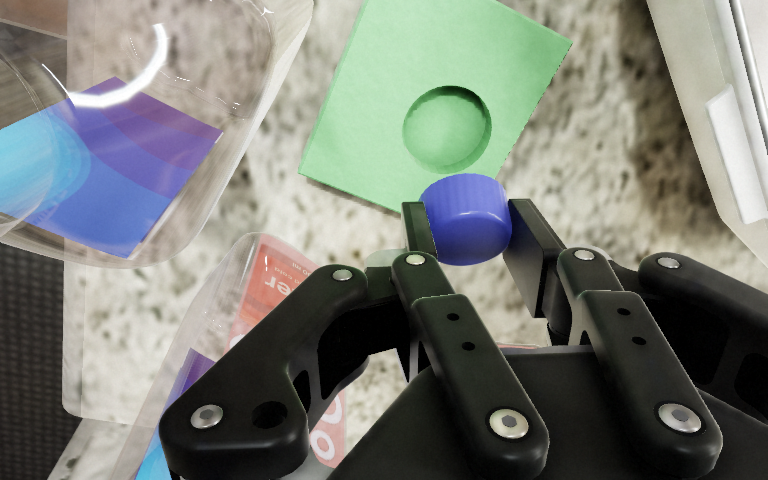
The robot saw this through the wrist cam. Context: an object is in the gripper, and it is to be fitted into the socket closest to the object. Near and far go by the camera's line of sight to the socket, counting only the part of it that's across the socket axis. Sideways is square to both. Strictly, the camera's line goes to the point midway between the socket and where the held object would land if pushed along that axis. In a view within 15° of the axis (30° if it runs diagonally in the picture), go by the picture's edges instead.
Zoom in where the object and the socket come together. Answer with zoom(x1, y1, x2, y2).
zoom(290, 0, 580, 290)
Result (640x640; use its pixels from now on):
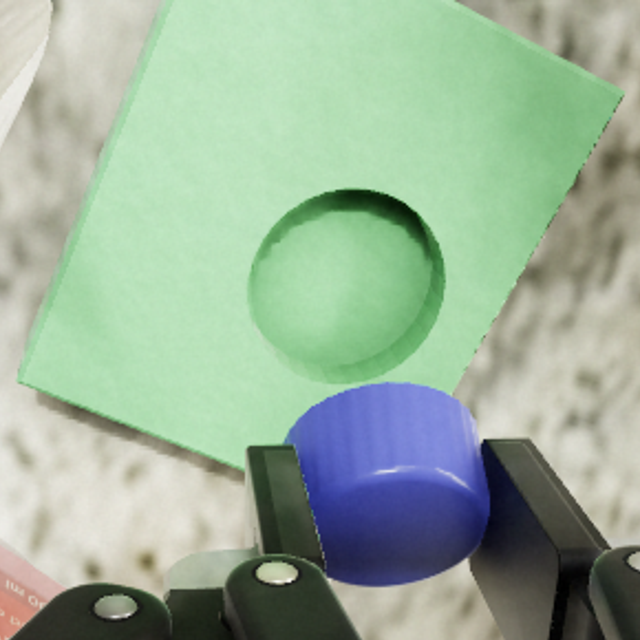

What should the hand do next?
Tilt the object's back end 14° right and 22° to the near side, pivoting on its leading end. Shift the object 7.7 mm right and 15.1 mm to the near side. Then slide it straight in.

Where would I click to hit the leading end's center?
(378, 450)

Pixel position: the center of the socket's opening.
(346, 290)

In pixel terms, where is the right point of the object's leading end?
(475, 419)

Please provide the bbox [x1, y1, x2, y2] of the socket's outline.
[247, 188, 444, 384]

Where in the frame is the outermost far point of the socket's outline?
(389, 371)

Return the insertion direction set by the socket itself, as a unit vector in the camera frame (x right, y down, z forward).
[-0.06, -0.47, 0.88]

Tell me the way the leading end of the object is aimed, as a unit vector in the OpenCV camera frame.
[-0.03, -0.80, 0.59]

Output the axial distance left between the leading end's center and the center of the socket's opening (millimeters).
30.5

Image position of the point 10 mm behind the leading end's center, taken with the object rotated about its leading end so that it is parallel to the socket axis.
(392, 477)

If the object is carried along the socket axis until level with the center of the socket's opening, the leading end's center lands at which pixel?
(345, 382)
